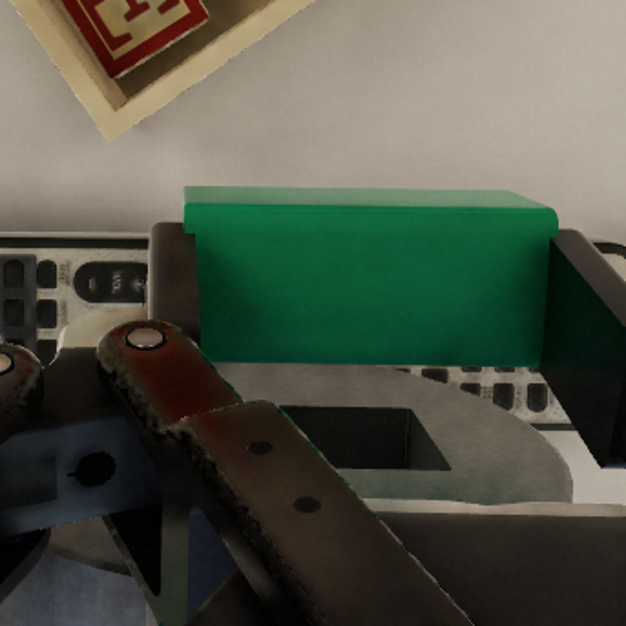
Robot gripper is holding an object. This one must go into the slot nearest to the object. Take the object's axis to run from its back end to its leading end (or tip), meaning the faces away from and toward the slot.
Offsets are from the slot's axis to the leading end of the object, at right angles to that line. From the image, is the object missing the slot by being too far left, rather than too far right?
No
